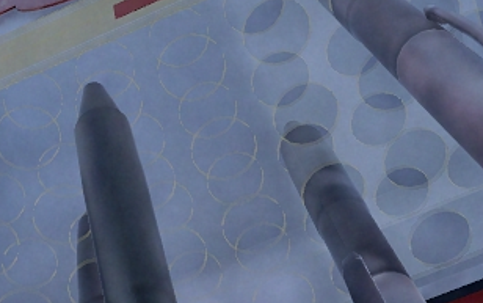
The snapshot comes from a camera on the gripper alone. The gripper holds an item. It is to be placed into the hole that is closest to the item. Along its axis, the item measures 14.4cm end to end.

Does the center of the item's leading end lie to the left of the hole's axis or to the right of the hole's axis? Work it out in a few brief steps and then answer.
Leading end at (92, 87), hole at (108, 104)
Gap along the axis ≈ 3.7 mm
Pushed straight in, it lands at (92, 82)
Its miss has a component of 16.1 px to the left
Scale that way ≈ 5.23 px/mm
Offset = 16.1 / 5.23 = 3.1 mm
Final answer: left
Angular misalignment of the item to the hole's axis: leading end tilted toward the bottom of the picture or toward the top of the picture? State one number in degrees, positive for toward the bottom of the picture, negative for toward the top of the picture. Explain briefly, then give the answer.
Leading end at (92, 87)
50 mm back along its center line: (134, 274)
If it were straight, that would be at (94, 169)
The difference has a component of 115.0 px toward the bottom of the picture
At about 6.33 px/mm, that's 115.0 / 6.33 = 18.2 mm
Its tail end leans asin(18.2 / 50) = 21° that way, so its leading end points toward the top of the picture
Final answer: -21
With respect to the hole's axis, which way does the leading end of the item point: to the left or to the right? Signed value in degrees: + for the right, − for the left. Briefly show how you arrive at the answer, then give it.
Leading end at (92, 87)
50 mm back along its center line: (134, 274)
If it were straight, that would be at (94, 169)
The difference has a component of 39.4 px to the right
At about 6.76 px/mm, that's 39.4 / 6.76 = 5.8 mm
Its tail end leans asin(5.8 / 50) = 7° that way, so its leading end points to the left
Final answer: -7
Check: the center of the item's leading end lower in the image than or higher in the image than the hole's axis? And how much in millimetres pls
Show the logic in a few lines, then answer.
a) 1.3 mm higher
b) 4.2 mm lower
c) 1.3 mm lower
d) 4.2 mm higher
Leading end at (92, 87), hole at (108, 104)
Gap along the axis ≈ 3.7 mm
Pushed straight in, it lands at (92, 82)
Its miss has a component of 21.8 px toward the top of the picture
Scale that way ≈ 5.16 px/mm
Offset = 21.8 / 5.16 = 4.2 mm
Final answer: d
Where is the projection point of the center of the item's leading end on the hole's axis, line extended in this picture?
(109, 109)
